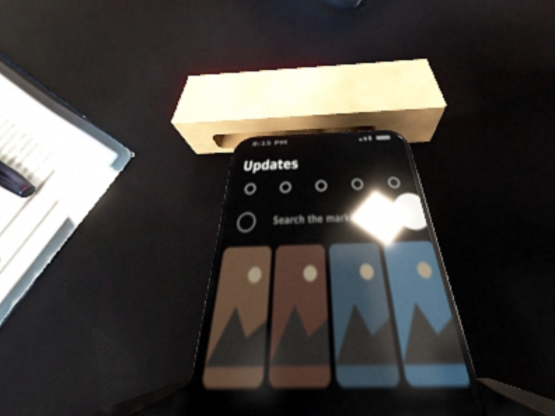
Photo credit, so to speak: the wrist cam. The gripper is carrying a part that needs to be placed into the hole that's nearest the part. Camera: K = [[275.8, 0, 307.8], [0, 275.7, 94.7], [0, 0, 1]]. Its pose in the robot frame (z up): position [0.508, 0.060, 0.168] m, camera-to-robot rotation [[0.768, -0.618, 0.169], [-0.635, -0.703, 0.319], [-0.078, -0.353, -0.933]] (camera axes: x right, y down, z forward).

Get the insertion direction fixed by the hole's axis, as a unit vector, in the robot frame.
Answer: [0.57, 0.74, -0.34]
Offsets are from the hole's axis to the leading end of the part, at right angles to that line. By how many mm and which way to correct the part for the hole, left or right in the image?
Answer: 11 mm left
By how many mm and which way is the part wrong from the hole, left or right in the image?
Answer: 11 mm right
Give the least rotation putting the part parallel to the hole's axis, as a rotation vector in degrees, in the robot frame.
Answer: [0, 0, 0]
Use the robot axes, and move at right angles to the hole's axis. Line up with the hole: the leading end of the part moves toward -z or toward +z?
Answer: -z
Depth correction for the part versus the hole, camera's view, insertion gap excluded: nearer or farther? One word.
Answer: farther
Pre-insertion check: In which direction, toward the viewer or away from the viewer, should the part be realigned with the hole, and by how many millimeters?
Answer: Away from the viewer, 9 mm
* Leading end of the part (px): [319, 136]
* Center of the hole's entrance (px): [294, 137]
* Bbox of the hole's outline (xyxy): [209, 125, 379, 148]
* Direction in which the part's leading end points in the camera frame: [-0.01, -0.76, 0.65]
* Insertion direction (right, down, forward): [-0.01, -0.76, 0.66]
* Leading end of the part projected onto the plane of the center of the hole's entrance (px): [318, 127]
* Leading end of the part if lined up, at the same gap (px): [294, 146]
